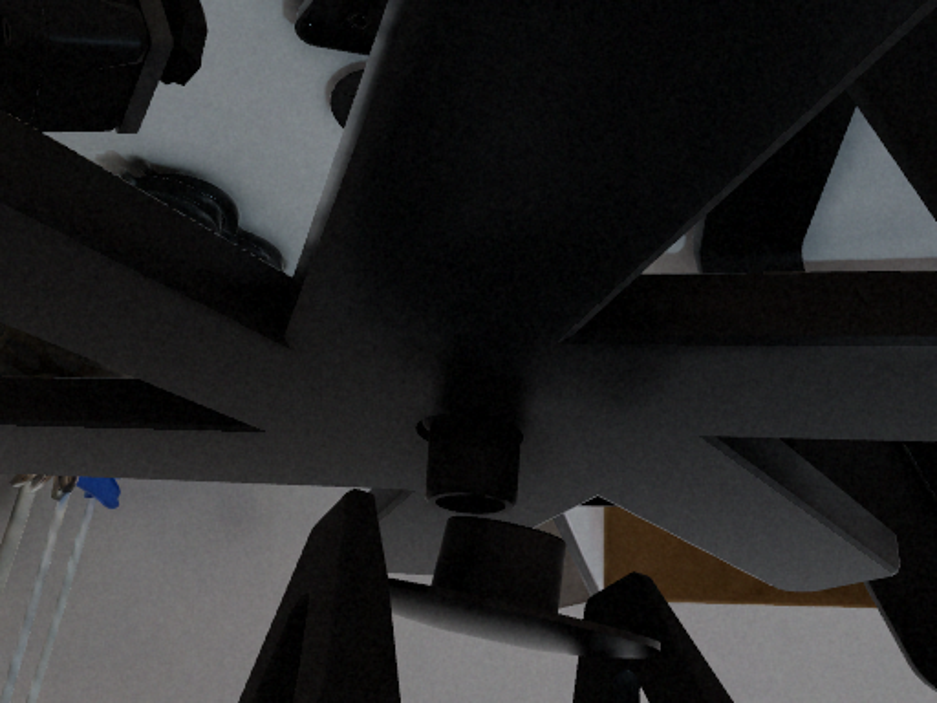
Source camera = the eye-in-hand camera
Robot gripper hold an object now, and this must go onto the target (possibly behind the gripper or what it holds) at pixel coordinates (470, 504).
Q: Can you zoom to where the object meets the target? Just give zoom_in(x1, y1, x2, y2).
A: zoom_in(370, 383, 690, 703)
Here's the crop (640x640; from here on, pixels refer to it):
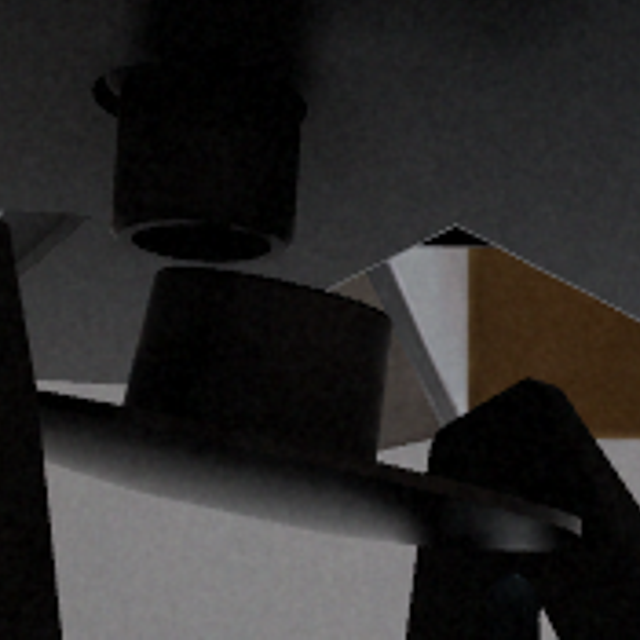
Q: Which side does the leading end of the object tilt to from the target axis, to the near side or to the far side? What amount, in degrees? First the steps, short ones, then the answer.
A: If it were straight, the object would be seen about 77° from end-on
It's seen about 82° from end-on
Its tail end leans 82 - 77 = 5° to the far side, so its leading end points to the near side
Final answer: Near side, 5°
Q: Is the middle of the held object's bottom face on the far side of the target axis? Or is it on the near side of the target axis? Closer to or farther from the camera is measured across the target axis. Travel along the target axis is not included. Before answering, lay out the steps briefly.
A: Leading end at (274,295), target at (201,244)
Gap along the axis ≈ 4.4 mm
Pushed straight on, it lands at (277,241)
Its miss has a component of 8.9 px to the near side
Scale that way ≈ 3.22 px/mm
Offset = 8.9 / 3.22 = 2.8 mm
Final answer: Near side
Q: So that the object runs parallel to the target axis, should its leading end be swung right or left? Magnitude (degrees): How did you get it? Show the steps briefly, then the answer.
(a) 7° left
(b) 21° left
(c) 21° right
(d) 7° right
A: Leading end at (274,295)
10 mm back along its center line: (249,425)
If it were straight, that would be at (267,426)
The difference has a component of 17.3 px left
At about 13.11 px/mm, that's 17.3 / 13.11 = 1.3 mm
Its tail end leans asin(1.3 / 10) = 7° that way, so its leading end points right
Final answer: a
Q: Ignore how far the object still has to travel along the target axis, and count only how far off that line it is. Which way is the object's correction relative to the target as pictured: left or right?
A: Left
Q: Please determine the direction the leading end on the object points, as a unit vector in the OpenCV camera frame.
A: [0.21, -0.92, 0.32]
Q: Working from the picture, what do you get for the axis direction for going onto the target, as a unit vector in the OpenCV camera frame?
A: [0.08, -0.90, 0.42]
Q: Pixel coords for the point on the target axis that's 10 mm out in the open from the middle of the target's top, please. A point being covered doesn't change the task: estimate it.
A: (191,368)
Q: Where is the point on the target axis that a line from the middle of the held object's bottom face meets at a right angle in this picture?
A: (197,298)
